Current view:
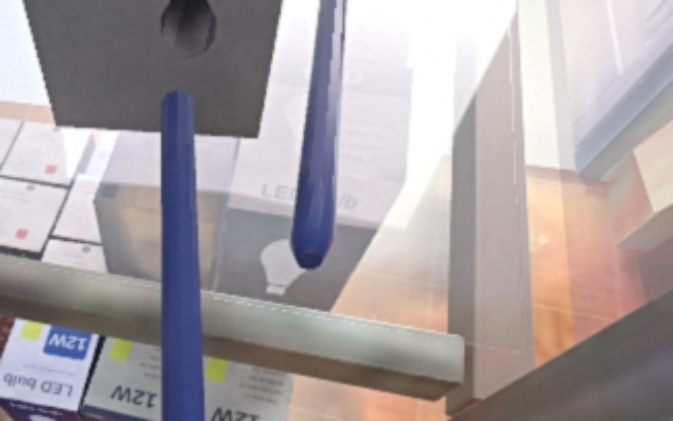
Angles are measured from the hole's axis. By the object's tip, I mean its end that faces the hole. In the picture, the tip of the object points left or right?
left
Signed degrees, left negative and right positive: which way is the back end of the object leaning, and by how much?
+12°
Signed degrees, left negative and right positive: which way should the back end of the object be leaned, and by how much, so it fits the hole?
-12°
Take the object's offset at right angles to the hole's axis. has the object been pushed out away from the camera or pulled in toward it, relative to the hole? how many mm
pushed out away from the camera, 5 mm
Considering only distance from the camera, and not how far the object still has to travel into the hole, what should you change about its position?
Move it closer to the camera
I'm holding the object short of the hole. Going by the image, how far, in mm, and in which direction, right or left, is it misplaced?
2 mm, right
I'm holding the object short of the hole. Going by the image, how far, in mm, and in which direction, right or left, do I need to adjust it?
2 mm, left
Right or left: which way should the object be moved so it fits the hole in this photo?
left
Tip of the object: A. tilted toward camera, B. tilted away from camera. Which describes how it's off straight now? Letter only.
A
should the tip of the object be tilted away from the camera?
yes
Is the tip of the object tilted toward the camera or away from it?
toward
